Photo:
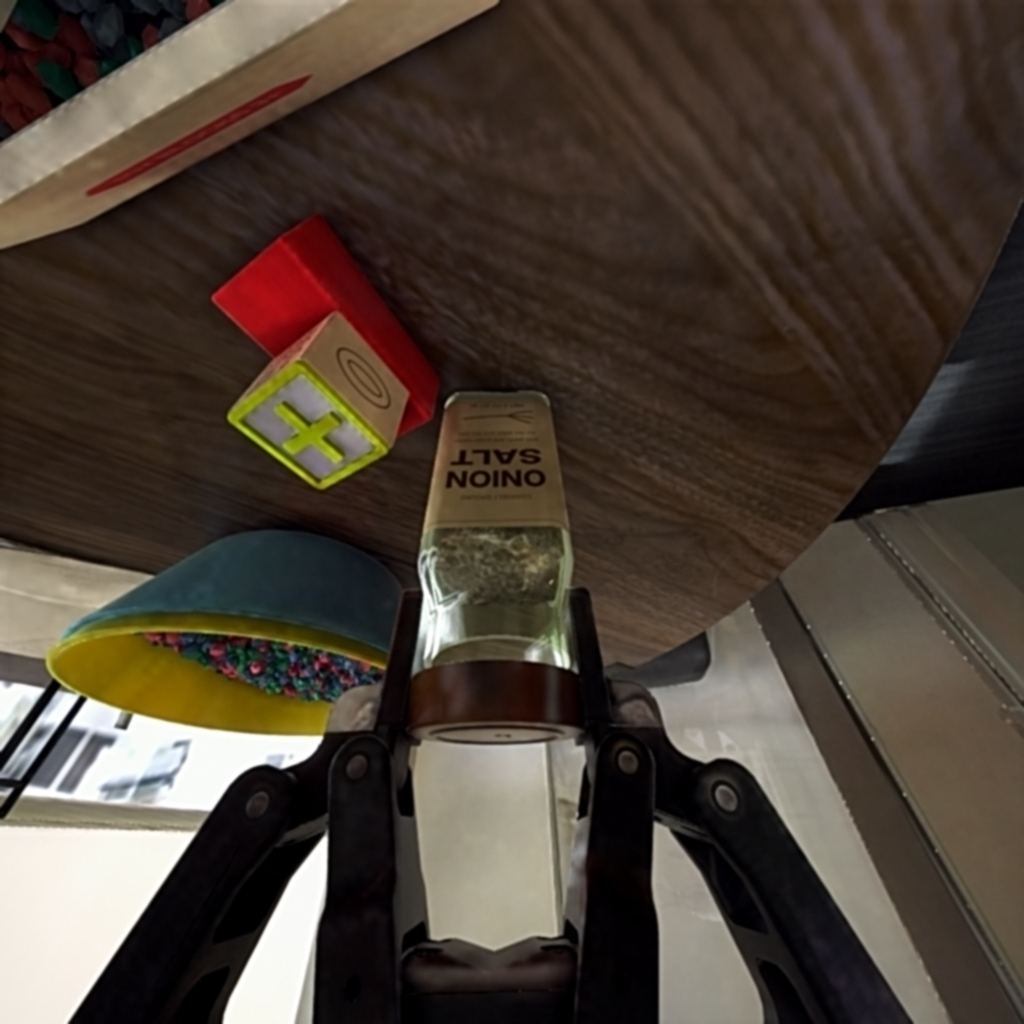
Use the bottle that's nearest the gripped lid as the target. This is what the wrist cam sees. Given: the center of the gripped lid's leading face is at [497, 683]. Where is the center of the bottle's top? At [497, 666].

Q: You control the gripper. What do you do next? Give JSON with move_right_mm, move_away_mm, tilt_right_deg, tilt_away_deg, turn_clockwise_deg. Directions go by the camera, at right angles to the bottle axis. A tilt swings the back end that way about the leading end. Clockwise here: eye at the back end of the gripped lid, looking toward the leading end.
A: {"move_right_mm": -0.1, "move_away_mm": -4.2, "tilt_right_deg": 0, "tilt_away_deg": -5, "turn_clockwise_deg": 0}
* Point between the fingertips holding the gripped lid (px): [497, 596]
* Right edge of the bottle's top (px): [570, 665]
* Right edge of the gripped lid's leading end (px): [581, 683]
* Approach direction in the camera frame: [-0.02, -0.74, 0.67]
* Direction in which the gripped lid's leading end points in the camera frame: [-0.01, -0.80, 0.60]
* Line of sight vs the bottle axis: 70 degrees
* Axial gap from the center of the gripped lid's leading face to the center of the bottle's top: 3 mm
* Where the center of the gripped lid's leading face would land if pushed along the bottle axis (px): [497, 671]
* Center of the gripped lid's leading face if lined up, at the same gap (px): [497, 677]
